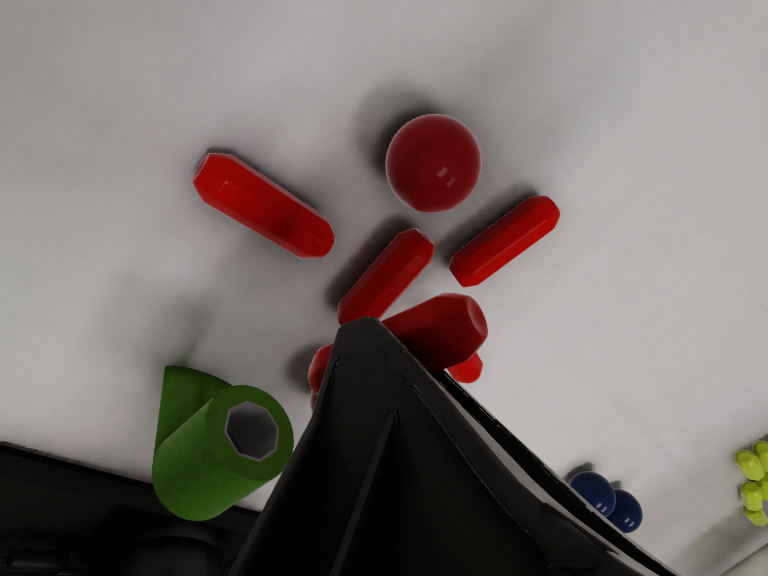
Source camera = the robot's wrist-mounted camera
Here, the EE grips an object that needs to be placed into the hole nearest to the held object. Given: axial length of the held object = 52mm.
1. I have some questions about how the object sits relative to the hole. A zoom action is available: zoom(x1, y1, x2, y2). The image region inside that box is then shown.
zoom(120, 180, 490, 550)
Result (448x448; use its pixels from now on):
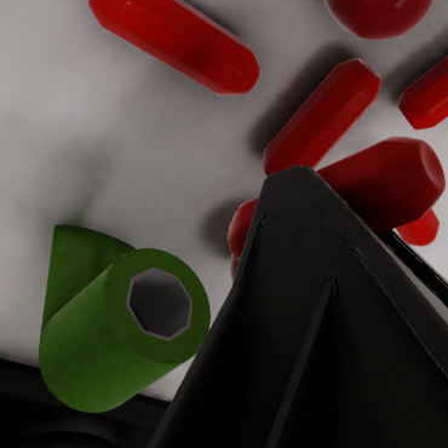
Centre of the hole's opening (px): (160, 302)
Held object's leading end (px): (243, 242)
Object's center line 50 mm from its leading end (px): (423, 169)
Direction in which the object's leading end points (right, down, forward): [-0.79, 0.39, 0.48]
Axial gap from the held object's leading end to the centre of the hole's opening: 35.0 mm
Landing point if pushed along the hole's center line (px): (162, 304)
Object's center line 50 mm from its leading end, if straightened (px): (398, 124)
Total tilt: 12°
